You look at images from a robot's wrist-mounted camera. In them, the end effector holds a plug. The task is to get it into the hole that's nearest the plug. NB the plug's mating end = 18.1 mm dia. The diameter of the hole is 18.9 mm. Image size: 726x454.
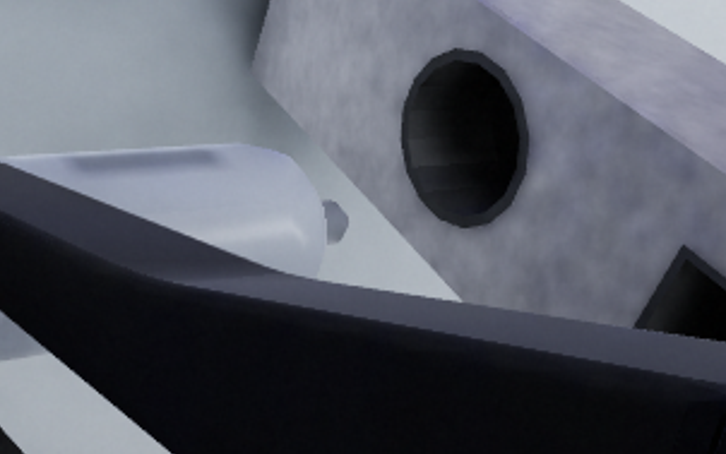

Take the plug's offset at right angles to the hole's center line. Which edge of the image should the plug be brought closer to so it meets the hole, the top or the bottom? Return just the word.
top

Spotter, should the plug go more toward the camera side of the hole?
No

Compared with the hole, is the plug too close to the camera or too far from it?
Too close
